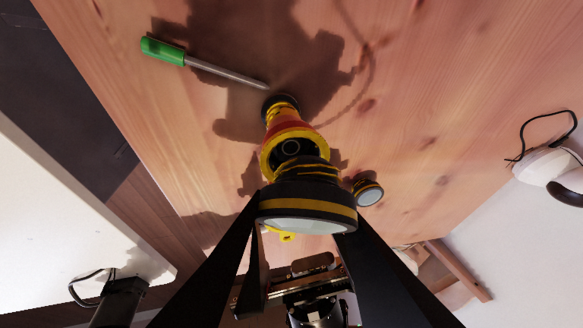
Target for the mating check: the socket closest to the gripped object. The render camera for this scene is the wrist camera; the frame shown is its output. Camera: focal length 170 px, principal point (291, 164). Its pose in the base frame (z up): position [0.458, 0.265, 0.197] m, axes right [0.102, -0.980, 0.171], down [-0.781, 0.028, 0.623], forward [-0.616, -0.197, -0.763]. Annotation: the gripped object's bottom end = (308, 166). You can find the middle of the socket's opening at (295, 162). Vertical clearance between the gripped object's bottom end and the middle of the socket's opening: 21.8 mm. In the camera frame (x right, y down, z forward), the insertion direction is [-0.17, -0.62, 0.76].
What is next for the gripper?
Swing the gripped object's back end 21° right and 19° closer to the camera, pivoting on its leading end. Move the gripped object 0.69 cm left and 1.22 cm farther from the camera. Then push it straight in.
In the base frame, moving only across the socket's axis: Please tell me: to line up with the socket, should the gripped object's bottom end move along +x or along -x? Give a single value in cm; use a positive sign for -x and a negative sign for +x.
1.39
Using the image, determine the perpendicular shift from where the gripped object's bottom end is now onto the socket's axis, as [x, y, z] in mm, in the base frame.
[-13.9, 1.7, 0.0]
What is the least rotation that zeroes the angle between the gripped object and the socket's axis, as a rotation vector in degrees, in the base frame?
[13, 25, 0]
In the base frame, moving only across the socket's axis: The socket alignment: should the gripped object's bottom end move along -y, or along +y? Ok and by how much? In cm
0.17 cm +y
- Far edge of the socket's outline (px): (302, 181)
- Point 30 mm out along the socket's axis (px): (305, 191)
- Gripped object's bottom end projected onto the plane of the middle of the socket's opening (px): (300, 146)
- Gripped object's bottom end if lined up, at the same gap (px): (302, 182)
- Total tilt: 28°
